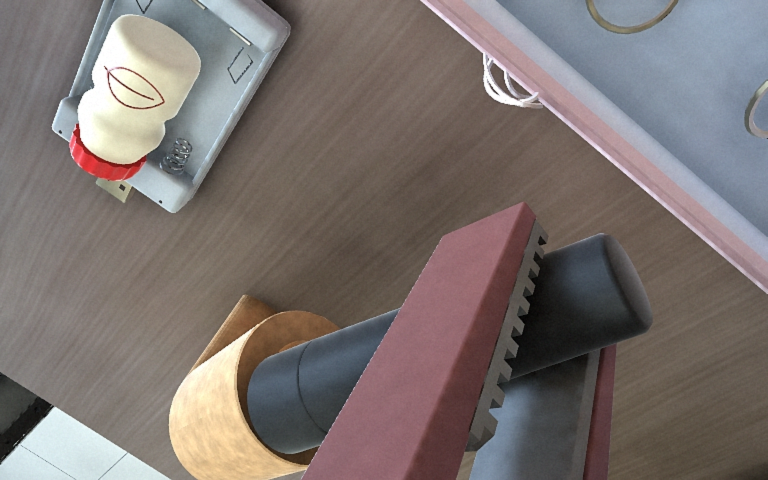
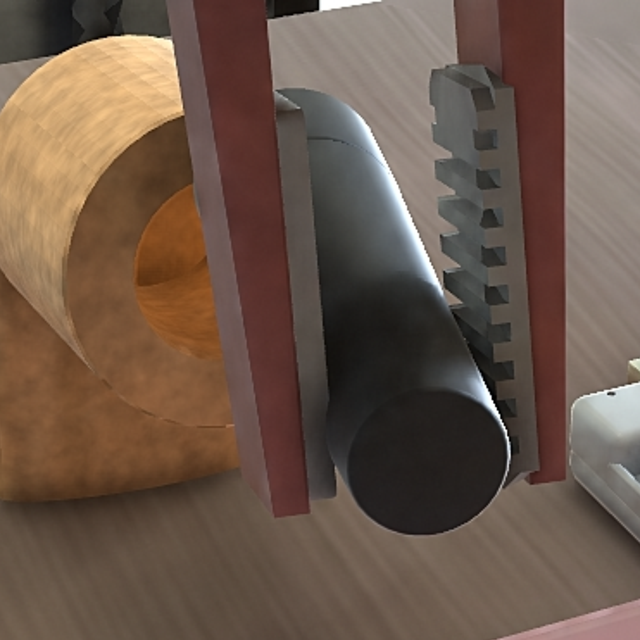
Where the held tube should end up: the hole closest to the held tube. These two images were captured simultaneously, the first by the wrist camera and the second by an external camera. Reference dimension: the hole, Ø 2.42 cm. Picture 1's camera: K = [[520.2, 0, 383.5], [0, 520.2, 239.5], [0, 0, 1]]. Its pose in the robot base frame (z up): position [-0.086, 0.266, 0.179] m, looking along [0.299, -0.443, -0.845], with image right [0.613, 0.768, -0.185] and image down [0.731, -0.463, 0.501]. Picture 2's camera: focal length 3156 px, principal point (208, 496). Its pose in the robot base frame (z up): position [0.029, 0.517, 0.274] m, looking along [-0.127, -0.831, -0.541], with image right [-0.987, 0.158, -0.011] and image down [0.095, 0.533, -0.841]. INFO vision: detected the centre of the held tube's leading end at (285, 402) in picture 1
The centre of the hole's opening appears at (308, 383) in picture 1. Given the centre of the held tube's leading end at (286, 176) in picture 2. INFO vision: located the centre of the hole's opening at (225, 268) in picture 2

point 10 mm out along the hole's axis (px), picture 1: (328, 373)
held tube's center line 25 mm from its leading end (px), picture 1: (359, 376)
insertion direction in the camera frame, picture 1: [-0.61, 0.43, 0.66]
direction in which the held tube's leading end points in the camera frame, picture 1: [-0.75, 0.40, 0.53]
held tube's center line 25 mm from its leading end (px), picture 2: (323, 250)
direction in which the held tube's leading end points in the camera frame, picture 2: [-0.15, -0.43, 0.89]
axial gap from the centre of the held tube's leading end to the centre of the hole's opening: 9.1 mm
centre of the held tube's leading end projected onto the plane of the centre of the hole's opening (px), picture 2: (264, 161)
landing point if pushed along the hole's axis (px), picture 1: (267, 410)
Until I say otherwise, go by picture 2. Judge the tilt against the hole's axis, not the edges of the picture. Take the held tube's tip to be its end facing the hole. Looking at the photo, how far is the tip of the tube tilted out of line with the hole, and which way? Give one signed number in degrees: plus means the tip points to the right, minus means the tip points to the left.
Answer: 8°
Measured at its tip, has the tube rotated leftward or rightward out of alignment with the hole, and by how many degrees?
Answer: Rightward, 8°
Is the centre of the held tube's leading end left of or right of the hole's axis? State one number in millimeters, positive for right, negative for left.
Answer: +5.1
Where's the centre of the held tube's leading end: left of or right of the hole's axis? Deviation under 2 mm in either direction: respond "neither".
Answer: right
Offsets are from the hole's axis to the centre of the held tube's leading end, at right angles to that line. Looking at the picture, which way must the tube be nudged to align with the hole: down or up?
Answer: Down
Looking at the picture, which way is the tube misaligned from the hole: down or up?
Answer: Up
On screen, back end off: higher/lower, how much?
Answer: Lower, 7°
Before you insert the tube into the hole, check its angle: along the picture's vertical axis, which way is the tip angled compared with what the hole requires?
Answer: Up
